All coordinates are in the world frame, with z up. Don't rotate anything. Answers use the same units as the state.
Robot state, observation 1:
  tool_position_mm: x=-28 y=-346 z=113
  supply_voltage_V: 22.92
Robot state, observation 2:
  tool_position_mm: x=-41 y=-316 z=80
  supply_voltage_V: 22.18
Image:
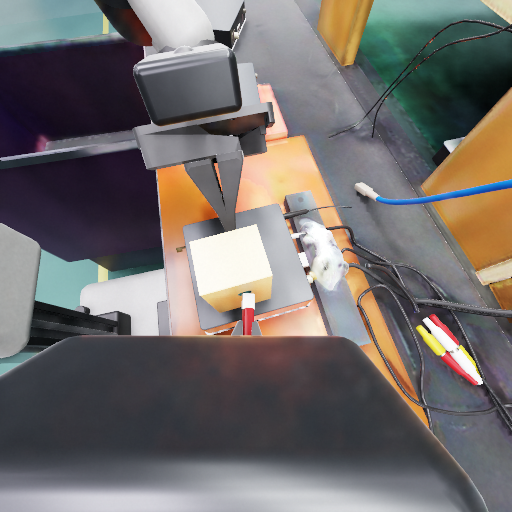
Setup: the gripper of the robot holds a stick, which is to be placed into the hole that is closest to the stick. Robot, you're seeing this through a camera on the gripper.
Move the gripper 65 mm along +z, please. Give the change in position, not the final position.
x=0 y=0 z=65
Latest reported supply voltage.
22.18 V
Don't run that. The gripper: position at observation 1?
x=-28 y=-346 z=113
